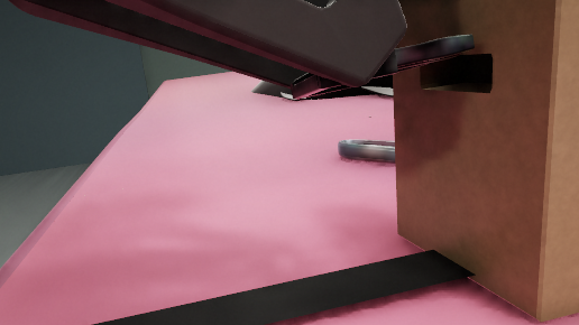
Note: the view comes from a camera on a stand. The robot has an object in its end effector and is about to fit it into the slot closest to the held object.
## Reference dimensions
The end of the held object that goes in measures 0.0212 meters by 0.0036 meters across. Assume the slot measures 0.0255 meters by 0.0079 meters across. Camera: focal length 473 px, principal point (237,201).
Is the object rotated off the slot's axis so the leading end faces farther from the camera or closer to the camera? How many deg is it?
2° closer

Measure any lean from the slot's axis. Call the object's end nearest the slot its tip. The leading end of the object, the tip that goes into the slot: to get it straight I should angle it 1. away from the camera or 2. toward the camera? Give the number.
1

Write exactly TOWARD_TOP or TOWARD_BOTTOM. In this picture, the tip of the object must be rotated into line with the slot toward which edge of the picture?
TOWARD_BOTTOM

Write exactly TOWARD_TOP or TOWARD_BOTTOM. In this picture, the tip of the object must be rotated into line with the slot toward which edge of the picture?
TOWARD_BOTTOM

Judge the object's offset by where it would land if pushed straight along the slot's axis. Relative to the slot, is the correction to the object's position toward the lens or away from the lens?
Away from the lens

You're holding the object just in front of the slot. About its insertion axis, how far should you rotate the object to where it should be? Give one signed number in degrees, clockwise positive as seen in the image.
+9°

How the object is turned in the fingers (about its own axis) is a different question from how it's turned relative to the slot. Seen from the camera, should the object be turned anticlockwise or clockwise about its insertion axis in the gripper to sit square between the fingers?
Clockwise

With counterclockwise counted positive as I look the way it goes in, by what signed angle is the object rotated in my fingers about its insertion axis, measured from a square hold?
2°

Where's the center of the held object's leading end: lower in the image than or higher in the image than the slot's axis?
Higher

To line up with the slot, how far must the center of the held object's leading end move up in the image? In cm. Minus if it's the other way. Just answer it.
-0.52
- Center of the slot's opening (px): (452,73)
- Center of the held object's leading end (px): (457,48)
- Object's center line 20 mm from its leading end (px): (372,66)
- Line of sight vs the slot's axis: 55°
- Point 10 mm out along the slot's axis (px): (412,79)
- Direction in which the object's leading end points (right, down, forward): [0.97, -0.23, 0.12]
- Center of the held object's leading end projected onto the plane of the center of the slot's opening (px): (458,48)
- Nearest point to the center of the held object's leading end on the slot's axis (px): (451,73)
